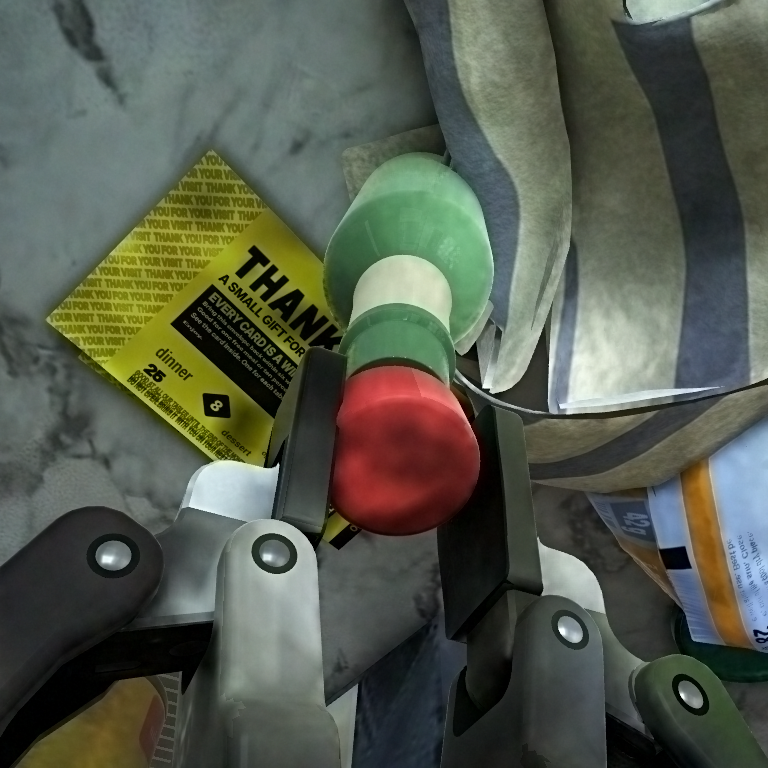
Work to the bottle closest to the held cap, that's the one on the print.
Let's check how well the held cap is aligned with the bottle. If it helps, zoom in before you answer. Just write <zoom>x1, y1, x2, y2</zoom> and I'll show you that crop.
<zoom>290, 260, 540, 510</zoom>
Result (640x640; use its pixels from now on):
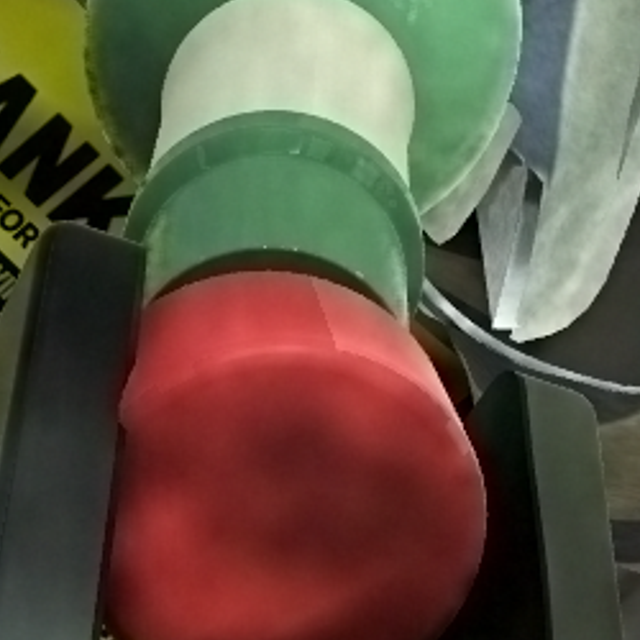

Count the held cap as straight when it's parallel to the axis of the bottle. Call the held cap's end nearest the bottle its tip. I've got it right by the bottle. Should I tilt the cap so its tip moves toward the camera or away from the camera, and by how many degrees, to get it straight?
Tip toward the camera, 5°

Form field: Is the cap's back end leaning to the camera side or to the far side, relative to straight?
The back end leans 5° to the camera side.

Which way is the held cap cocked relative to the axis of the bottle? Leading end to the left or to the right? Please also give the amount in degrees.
7 degrees left
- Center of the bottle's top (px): (266, 378)
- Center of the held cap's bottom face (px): (260, 447)
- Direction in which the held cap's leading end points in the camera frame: [-0.09, -0.37, 0.92]
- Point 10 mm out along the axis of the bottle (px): (265, 449)
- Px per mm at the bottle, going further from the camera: 12.1
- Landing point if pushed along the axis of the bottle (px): (262, 375)
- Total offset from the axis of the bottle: 0 mm
